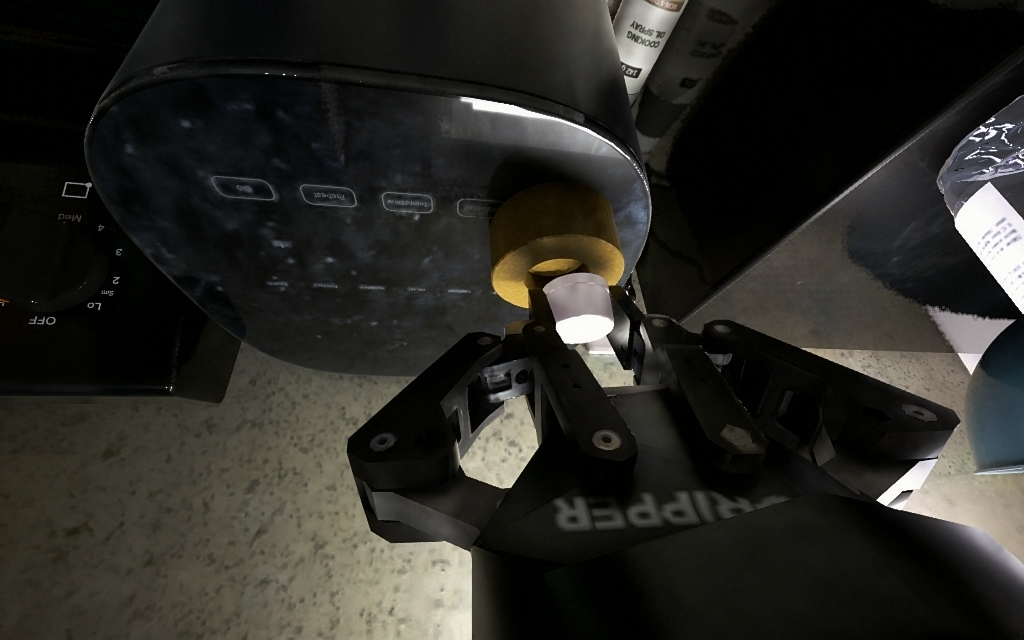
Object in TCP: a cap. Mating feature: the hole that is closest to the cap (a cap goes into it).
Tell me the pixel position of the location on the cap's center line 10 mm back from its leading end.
(577, 310)
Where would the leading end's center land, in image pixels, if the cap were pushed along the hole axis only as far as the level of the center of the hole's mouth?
(571, 272)
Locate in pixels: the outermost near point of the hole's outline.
(553, 259)
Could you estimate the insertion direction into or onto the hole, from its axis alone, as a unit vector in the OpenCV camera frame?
[-0.05, -0.89, 0.46]
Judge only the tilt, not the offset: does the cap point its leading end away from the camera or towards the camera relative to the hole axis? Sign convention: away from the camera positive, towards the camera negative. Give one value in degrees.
-1
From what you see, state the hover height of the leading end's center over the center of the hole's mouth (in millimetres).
10
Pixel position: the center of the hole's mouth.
(557, 278)
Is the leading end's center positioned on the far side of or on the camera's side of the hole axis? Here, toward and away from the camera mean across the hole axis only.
Camera's side
